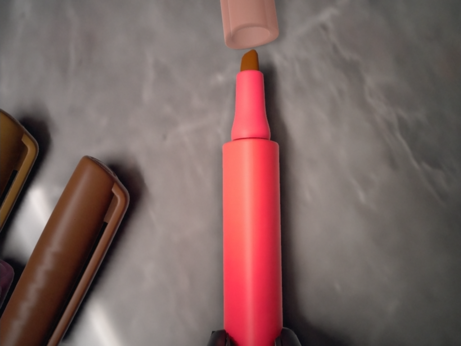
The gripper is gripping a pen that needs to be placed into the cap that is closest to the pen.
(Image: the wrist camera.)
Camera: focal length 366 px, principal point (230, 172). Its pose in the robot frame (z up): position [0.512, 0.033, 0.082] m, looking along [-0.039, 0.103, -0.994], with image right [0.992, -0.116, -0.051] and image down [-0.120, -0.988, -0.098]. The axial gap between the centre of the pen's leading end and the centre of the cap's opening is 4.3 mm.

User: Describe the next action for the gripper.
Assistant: Swing the pen's back end 6.2° right, pivoting on its leading end. Move the pen 1.9 mm to the far side. Then push it straight in.
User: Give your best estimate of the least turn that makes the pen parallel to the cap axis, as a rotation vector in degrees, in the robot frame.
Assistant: [0, 0, 6]
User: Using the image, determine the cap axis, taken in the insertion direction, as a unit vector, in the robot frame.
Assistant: [0.00, 1.00, 0.01]
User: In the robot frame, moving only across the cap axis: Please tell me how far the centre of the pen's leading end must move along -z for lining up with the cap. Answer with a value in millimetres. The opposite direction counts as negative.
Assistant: 1.9
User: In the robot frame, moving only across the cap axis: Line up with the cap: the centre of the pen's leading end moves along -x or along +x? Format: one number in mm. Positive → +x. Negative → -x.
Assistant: 0.4
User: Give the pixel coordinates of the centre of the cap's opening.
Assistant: (250, 37)
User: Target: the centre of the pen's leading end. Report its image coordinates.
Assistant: (251, 49)
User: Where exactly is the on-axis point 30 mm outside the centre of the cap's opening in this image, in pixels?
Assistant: (263, 141)
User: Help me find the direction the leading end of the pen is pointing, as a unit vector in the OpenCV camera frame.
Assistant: [-0.01, -1.00, 0.09]
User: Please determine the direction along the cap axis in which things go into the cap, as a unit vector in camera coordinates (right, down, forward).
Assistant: [-0.12, -0.99, 0.10]
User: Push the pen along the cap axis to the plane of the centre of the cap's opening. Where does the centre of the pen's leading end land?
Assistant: (249, 34)
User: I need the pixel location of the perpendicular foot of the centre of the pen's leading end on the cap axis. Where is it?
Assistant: (252, 51)
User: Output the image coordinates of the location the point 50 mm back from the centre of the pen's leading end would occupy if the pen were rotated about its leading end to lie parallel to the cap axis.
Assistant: (274, 230)
